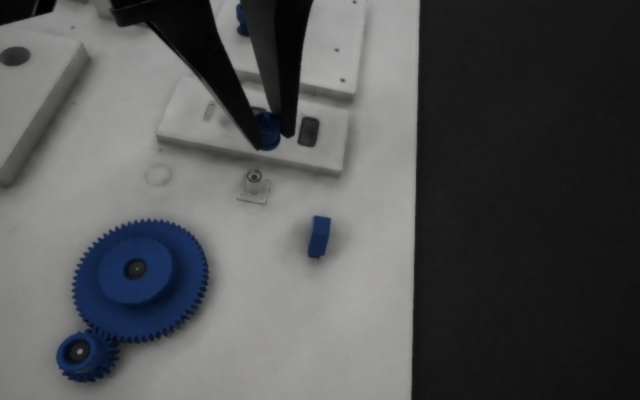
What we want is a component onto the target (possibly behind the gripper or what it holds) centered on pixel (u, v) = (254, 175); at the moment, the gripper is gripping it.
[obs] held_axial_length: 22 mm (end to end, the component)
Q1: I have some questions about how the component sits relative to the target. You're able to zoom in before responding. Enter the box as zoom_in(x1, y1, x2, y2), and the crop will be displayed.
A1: zoom_in(220, 90, 330, 200)
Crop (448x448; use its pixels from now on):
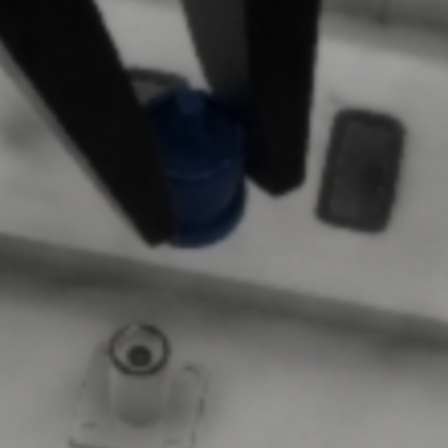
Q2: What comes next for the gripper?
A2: Tilt the component's rear end 6° away from the camera, pivoting on its lower end. Shift the component 6.4 mm left and 4.5 mm toward the camera. Then slide it straight on.
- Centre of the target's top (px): (139, 348)
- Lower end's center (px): (189, 200)
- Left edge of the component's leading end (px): (130, 199)
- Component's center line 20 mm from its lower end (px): (187, 109)
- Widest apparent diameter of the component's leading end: 116 px
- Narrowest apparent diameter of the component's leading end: 99 px
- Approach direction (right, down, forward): [-0.14, 0.46, 0.88]
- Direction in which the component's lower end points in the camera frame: [-0.12, 0.36, 0.92]
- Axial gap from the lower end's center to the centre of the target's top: 28.7 mm
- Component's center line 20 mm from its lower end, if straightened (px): (192, 94)
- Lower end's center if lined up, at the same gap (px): (137, 228)
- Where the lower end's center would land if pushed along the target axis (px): (185, 321)
